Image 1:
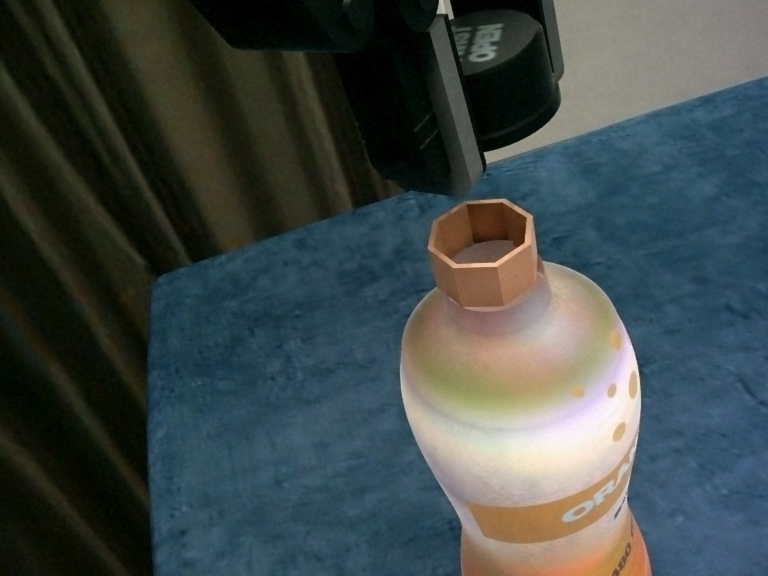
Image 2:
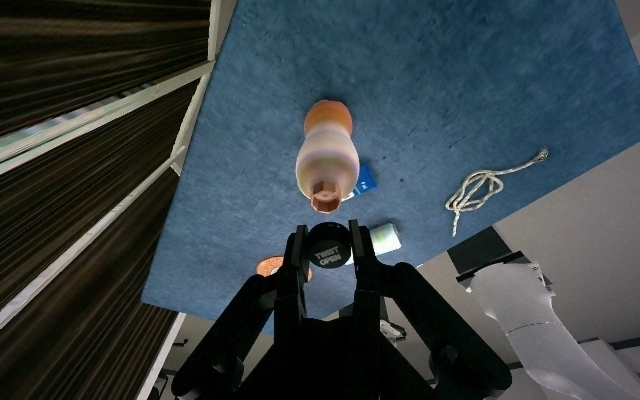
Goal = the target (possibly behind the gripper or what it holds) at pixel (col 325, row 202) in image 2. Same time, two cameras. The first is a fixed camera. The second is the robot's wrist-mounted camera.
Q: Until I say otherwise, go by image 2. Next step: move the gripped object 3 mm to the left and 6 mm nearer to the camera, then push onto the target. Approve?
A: Not yet. Swing the gripped object's back end 6° further from the camera, pivoting on its leading end. Then make that move, and slide it straight on.
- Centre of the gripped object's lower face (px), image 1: [486, 112]
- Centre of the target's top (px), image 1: [480, 231]
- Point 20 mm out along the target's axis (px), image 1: [468, 167]
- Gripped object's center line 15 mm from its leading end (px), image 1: [470, 50]
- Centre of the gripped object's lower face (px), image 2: [329, 238]
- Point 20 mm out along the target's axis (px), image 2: [325, 218]
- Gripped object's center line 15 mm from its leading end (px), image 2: [329, 253]
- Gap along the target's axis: 35 mm
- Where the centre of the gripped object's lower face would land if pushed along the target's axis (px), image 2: [328, 207]
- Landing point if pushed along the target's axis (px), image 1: [505, 232]
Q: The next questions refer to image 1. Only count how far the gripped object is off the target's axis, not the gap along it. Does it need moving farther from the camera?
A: Yes.
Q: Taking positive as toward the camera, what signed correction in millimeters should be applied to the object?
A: -2 mm
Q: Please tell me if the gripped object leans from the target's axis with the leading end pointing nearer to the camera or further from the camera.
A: Nearer
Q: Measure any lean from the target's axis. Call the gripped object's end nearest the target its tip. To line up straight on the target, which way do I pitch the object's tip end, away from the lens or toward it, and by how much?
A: Away from the lens, 4°
